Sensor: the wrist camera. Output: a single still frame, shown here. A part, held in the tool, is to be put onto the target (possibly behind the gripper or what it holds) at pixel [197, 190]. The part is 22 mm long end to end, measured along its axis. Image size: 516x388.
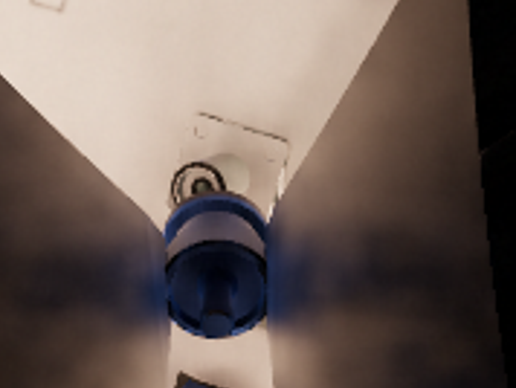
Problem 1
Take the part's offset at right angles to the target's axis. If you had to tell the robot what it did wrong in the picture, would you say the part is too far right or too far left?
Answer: I'd say it's too far right.
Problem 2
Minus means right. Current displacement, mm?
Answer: -4.4 mm
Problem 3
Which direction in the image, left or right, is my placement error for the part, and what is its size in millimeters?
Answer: Right, 4.4 mm
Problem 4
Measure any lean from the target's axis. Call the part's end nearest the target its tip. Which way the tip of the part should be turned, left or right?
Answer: It should be turned to the right.
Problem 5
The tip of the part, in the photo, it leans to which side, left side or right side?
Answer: left
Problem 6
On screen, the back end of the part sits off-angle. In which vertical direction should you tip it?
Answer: Up
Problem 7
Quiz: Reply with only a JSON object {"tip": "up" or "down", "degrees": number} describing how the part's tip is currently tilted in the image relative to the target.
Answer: {"tip": "up", "degrees": 12}
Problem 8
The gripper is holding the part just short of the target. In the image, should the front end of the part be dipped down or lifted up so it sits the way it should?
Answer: down
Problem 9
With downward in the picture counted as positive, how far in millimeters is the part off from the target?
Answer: +5.6 mm
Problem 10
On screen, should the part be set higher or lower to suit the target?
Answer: higher
